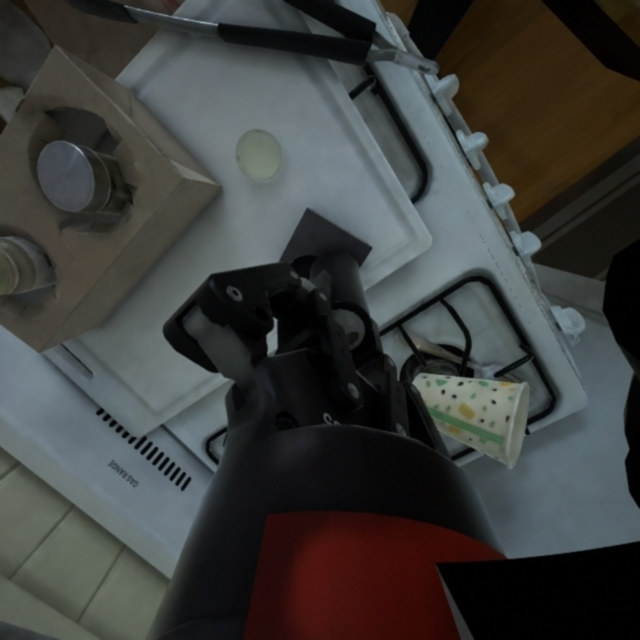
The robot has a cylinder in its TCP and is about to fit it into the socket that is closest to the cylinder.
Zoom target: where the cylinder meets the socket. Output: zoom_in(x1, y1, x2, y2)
zoom_in(260, 200, 420, 360)
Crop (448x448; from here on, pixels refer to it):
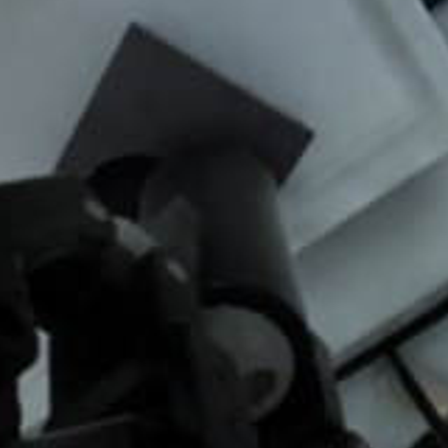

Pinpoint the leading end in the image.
[210, 209]

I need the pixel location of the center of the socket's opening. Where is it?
[138, 227]

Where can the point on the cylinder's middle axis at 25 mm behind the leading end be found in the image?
[211, 241]

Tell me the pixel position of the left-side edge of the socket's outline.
[66, 226]

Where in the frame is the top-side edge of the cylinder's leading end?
[211, 140]

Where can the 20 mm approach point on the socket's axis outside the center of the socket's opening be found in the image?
[132, 242]

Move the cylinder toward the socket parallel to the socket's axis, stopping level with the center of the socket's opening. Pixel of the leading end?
[210, 204]

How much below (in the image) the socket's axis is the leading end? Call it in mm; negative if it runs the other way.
-7.3

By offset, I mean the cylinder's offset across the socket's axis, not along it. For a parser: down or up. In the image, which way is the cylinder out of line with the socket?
up

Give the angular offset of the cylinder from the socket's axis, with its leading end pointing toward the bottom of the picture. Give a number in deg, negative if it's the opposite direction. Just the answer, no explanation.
-8.9

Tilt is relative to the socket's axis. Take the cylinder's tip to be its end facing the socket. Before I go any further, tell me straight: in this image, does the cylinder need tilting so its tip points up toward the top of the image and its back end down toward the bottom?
No

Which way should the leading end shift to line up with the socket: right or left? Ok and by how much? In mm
21.8 mm left
